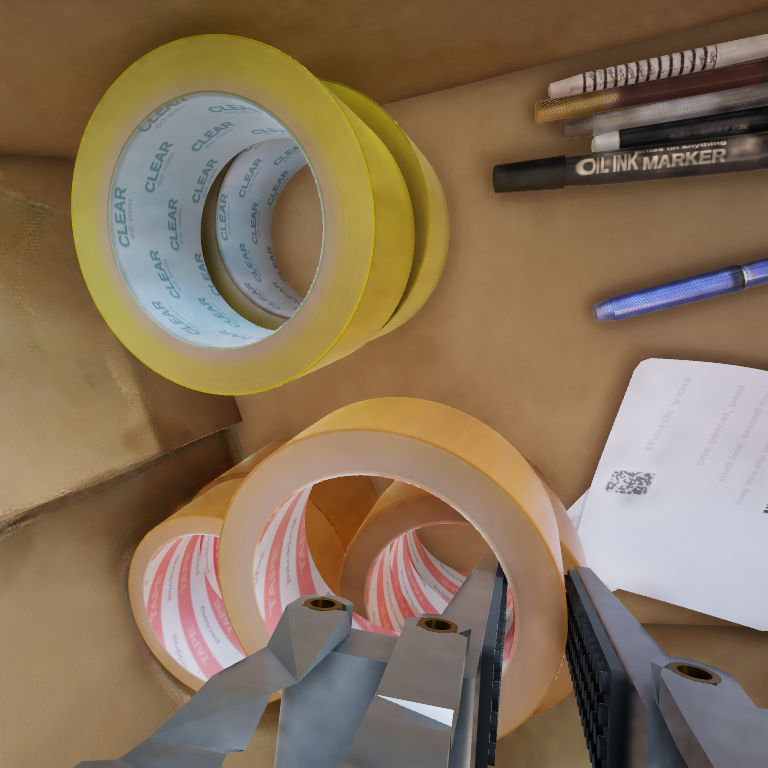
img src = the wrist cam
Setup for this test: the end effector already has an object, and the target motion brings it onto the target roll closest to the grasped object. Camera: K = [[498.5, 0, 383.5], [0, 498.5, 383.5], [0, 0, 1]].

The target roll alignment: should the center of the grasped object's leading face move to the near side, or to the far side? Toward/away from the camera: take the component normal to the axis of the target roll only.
far side

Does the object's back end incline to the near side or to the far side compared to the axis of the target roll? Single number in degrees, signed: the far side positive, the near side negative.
0

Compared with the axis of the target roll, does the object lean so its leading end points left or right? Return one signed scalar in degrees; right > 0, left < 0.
0

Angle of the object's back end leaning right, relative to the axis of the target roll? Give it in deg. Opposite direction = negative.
0
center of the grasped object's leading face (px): (405, 538)
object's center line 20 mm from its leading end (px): (389, 571)
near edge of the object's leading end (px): (441, 403)
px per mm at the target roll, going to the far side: 2.2
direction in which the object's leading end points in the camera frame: [0.27, -0.20, 0.94]
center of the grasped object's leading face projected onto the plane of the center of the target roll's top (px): (416, 514)
